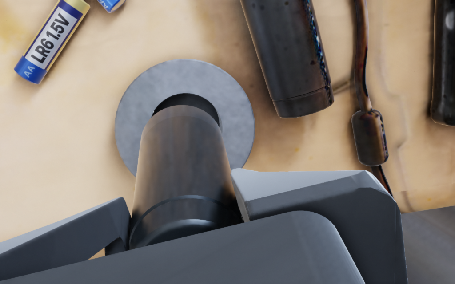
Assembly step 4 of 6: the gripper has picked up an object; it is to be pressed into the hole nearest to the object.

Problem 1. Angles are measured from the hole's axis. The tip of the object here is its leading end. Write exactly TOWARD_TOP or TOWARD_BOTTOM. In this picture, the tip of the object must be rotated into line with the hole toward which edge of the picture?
TOWARD_BOTTOM

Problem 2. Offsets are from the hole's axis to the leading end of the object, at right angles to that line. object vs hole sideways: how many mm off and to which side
2.3 mm, left
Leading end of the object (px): (182, 143)
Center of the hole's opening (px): (185, 129)
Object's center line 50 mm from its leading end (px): (185, 201)
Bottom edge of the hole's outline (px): (186, 165)
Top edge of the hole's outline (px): (185, 93)
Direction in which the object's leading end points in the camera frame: [-0.12, -0.39, 0.92]

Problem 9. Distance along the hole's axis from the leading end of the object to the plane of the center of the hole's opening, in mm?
Unclear from nearly end-on: probably 24 to 49 mm. A side view would help.
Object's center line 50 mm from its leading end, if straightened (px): (183, 168)
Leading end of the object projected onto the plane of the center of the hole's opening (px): (181, 130)
